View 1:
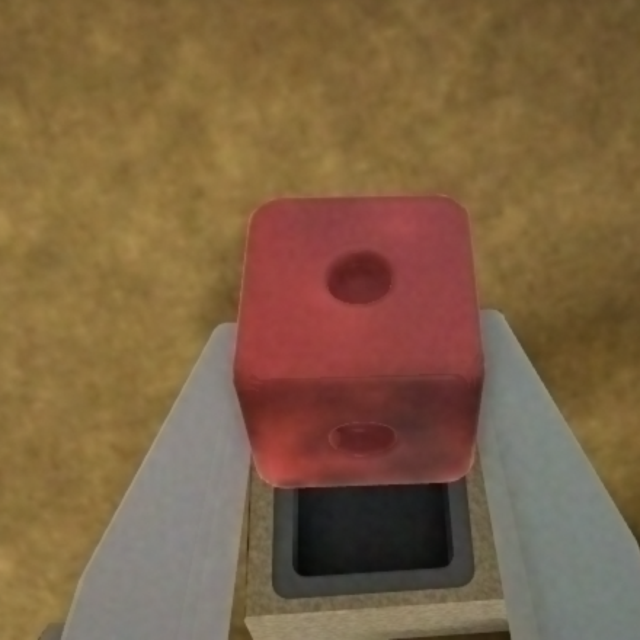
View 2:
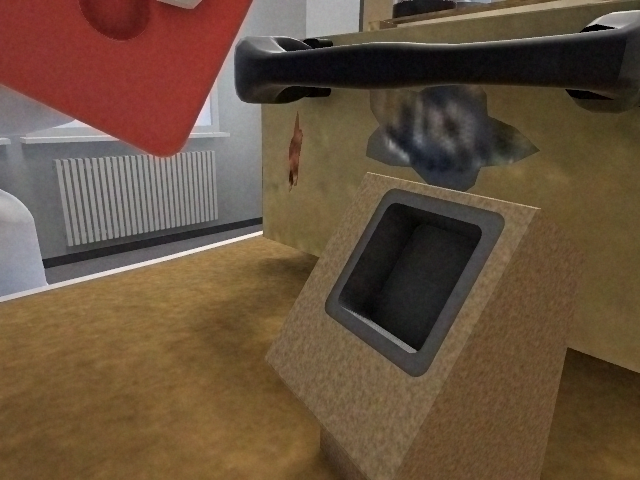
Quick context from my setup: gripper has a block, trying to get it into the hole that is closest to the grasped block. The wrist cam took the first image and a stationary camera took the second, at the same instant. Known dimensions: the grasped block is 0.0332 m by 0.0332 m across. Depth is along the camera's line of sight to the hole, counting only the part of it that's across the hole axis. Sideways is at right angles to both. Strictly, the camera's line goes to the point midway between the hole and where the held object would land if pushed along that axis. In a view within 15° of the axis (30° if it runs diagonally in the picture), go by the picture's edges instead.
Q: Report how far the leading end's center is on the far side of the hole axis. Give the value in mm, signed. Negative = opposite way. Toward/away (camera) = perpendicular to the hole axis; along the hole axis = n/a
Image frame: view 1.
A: -10.4
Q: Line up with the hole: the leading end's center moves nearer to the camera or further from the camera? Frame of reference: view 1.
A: Further
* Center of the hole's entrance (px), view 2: (402, 269)
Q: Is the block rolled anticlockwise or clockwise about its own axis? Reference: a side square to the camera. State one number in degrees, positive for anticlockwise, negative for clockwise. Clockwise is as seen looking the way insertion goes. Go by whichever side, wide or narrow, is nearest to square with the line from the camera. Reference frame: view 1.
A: -3
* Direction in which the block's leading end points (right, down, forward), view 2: [0.74, 0.34, 0.59]
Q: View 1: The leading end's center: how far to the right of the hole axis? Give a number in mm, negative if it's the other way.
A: -0.4
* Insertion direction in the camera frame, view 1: [-0.04, 0.60, 0.80]
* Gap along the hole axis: 73.6 mm
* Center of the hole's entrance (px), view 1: (371, 492)
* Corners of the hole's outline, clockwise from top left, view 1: (294, 424), (441, 416), (455, 566), (292, 577)
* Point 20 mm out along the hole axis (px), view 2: (355, 240)
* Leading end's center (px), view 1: (366, 397)
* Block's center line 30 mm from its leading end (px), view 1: (359, 288)
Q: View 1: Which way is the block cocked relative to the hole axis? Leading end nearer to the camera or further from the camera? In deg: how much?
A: Nearer, 5°
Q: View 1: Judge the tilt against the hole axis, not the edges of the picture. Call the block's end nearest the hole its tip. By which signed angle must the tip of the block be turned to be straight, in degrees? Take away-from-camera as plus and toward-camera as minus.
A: +5°
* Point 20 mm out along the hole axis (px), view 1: (370, 460)
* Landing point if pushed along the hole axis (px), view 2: (420, 237)
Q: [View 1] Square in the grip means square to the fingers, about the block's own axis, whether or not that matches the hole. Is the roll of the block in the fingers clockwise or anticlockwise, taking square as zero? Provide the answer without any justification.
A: Clockwise
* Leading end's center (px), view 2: (194, 74)
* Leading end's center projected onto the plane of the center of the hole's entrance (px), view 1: (370, 536)
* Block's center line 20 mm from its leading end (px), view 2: (81, 4)
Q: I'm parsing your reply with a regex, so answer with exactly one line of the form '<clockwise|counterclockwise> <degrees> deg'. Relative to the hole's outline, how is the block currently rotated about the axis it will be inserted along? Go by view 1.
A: clockwise 2 deg
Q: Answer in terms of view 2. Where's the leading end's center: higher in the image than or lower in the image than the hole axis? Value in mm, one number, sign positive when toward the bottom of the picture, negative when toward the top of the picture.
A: -10.3
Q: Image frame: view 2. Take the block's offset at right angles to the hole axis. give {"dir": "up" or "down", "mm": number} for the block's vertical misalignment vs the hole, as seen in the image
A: {"dir": "up", "mm": 10.3}
